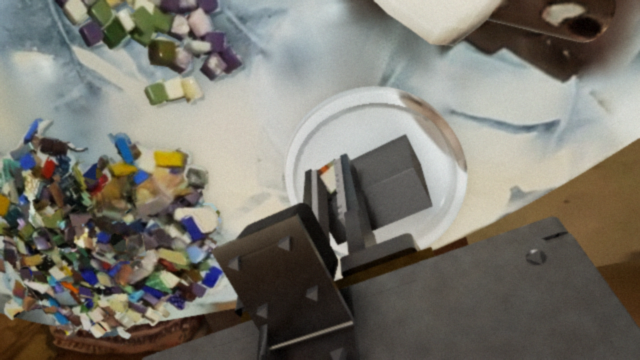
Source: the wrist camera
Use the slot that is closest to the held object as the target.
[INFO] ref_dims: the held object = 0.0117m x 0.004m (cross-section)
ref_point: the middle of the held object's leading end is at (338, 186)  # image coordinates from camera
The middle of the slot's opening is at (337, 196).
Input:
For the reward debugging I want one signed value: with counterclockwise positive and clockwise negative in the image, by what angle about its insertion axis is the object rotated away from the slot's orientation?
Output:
23°

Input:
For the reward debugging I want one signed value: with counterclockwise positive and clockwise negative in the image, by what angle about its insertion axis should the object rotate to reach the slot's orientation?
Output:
-23°

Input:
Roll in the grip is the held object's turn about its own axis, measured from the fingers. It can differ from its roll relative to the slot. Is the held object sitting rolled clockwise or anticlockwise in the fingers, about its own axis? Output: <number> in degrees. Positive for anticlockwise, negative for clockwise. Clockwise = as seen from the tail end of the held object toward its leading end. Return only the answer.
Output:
22

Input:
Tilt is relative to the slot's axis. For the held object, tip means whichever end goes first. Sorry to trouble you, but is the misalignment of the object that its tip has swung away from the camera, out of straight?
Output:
Yes

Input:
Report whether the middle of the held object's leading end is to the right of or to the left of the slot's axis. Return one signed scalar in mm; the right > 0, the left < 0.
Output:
3.0

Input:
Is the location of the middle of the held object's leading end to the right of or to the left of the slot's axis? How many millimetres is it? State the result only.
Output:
Right, 3.0 mm

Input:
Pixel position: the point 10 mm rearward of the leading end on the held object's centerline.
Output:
(330, 172)

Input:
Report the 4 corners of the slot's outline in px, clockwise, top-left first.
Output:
(327, 199), (348, 190), (347, 193), (326, 202)

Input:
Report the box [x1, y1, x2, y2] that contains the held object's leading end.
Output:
[327, 178, 349, 193]

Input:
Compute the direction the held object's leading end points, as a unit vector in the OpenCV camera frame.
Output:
[0.44, 0.73, 0.52]

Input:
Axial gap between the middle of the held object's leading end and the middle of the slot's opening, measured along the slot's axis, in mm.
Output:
4.0 mm

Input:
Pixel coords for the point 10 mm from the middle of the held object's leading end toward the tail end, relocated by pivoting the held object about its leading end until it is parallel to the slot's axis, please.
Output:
(329, 170)

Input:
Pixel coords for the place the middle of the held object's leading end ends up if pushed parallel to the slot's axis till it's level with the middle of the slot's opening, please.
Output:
(341, 192)
